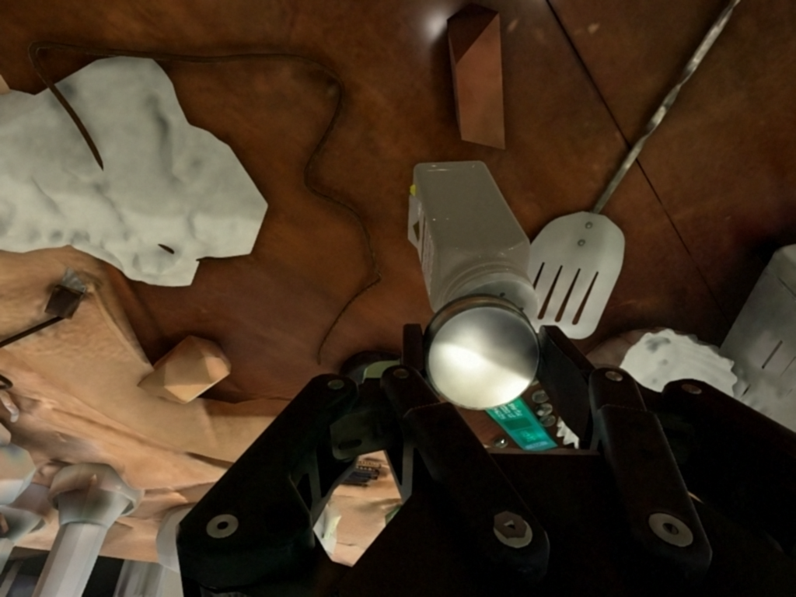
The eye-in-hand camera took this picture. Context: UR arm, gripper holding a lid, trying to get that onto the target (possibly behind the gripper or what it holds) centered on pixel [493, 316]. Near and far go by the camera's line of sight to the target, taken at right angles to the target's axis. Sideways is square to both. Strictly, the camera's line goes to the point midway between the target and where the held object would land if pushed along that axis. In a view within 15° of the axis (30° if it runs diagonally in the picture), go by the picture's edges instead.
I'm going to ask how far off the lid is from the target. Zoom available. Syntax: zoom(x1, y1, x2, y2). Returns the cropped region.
zoom(320, 200, 550, 430)
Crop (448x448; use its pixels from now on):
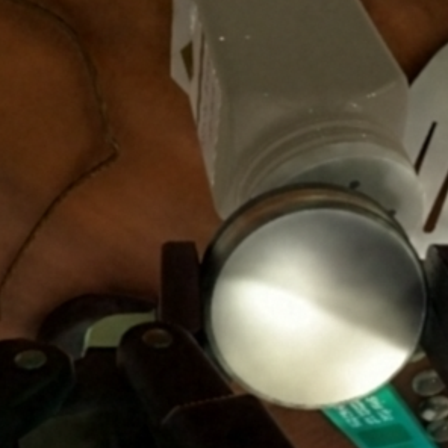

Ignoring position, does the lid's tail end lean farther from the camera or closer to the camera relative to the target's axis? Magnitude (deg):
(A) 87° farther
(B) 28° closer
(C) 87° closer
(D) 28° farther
B

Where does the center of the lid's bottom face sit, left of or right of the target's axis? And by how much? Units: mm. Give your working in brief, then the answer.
Leading end at (306, 287), target at (337, 226)
Gap along the axis ≈ 15.2 mm
Pushed straight on, it lands at (288, 233)
Its miss has a component of 48.3 px left
Scale that way ≈ 4.7 px/mm
Offset = 48.3 / 4.7 = 10.3 mm
Answer: 10.3 mm left

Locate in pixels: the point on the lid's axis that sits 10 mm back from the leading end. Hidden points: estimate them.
(315, 308)

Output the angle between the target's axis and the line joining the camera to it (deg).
49

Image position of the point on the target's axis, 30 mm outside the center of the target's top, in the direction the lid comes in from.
(382, 339)

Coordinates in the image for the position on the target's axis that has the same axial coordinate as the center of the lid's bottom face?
(358, 279)
